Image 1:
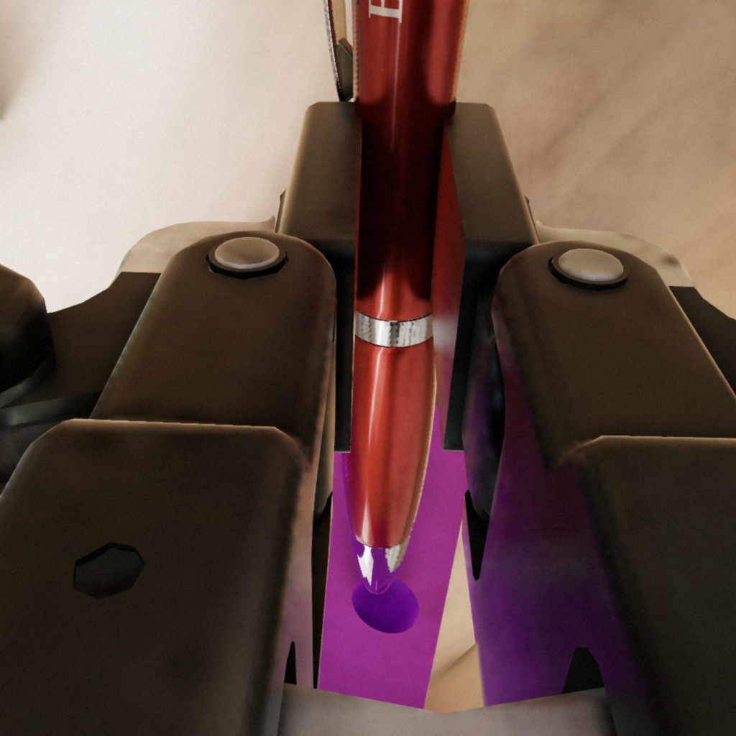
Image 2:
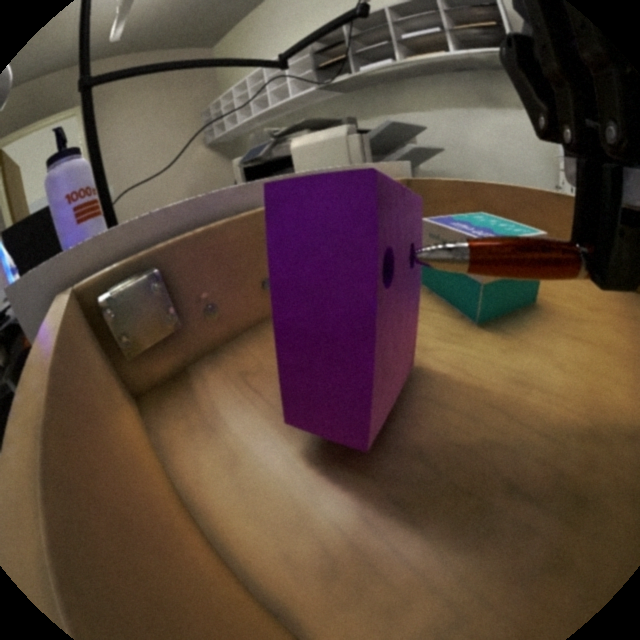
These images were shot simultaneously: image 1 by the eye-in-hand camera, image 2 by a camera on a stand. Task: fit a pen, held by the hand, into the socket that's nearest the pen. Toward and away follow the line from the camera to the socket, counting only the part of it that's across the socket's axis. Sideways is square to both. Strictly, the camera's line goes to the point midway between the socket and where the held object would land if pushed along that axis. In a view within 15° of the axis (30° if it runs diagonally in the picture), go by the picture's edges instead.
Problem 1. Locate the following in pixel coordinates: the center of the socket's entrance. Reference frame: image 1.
(385, 602)
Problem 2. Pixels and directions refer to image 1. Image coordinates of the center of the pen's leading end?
(376, 586)
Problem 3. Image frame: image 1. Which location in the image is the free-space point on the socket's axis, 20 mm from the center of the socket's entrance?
(421, 527)
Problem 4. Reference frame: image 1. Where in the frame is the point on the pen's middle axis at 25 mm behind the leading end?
(384, 478)
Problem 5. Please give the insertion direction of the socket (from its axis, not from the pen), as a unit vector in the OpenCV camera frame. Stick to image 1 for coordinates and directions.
[-0.28, 0.77, 0.57]
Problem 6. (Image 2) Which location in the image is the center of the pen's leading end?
(414, 256)
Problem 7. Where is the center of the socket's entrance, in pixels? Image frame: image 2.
(388, 267)
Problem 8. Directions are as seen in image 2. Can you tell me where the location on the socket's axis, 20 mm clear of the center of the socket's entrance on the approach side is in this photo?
(458, 274)
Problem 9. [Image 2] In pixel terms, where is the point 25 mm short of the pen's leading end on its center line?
(496, 257)
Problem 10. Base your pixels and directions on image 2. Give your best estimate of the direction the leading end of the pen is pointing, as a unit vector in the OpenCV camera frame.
[-0.96, 0.00, 0.29]
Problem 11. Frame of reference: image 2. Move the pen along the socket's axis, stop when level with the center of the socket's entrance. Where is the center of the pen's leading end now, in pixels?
(391, 254)
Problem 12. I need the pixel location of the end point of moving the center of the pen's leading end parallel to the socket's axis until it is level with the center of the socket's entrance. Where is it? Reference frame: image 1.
(365, 611)
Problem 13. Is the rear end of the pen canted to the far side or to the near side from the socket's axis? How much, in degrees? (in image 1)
5° to the near side
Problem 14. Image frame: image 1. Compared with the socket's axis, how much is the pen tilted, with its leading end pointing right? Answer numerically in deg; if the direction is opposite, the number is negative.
+13
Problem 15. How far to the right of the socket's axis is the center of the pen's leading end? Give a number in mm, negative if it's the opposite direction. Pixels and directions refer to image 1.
-2.5
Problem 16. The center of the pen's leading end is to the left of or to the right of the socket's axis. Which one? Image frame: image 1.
left
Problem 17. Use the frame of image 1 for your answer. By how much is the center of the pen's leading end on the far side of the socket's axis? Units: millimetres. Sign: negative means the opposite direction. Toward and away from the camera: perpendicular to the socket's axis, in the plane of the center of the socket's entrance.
-3.8
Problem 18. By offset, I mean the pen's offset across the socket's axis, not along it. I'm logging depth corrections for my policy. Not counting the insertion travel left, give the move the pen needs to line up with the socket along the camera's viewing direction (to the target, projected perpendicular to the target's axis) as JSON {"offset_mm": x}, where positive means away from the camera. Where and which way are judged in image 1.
{"offset_mm": 3.8}
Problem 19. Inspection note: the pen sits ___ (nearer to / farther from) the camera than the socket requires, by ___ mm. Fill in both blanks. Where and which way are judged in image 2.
Farther from, 2.5 mm
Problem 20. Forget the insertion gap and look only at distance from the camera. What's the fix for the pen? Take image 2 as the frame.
Move it toward the camera.
